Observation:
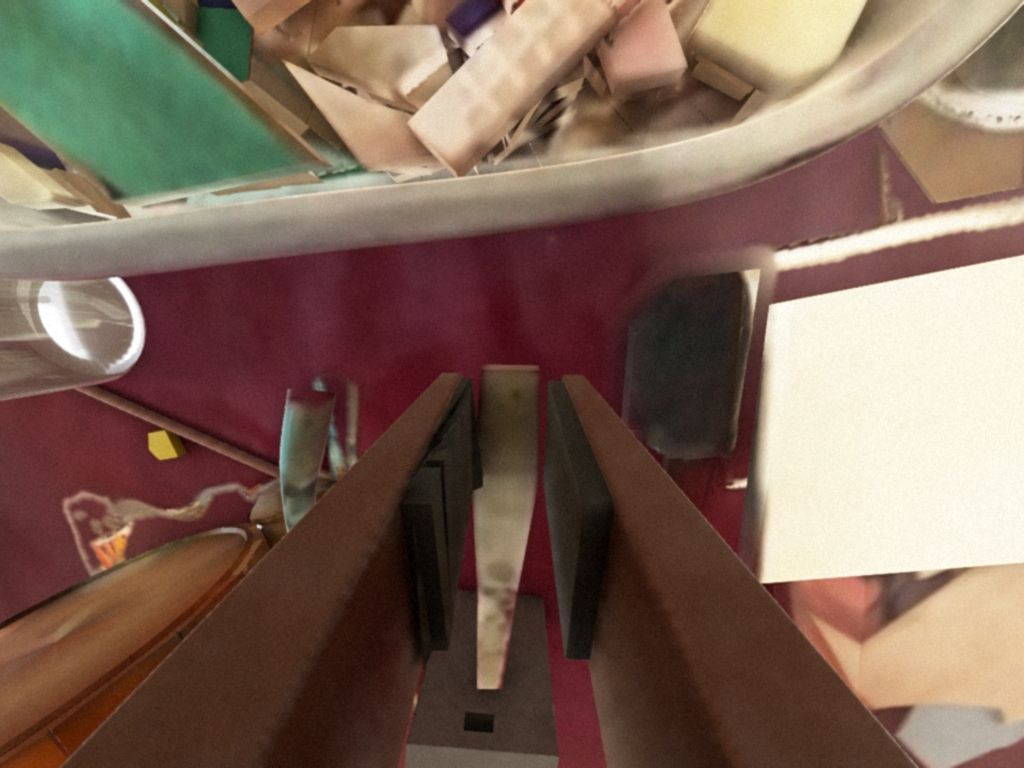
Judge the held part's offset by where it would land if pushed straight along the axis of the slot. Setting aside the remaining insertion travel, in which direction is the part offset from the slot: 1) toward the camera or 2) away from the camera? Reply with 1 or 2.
2

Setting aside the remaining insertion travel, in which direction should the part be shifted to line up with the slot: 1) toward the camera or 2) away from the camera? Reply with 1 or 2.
1

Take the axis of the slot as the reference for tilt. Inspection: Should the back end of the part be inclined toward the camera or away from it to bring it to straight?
The back end should be inclined 8° away from the camera.

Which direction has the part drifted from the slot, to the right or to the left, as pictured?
It has drifted to the right.

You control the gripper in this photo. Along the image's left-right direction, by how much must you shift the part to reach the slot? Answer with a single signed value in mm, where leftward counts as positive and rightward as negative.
+2.5 mm

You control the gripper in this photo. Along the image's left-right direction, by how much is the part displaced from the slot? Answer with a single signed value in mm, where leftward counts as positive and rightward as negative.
-2.5 mm
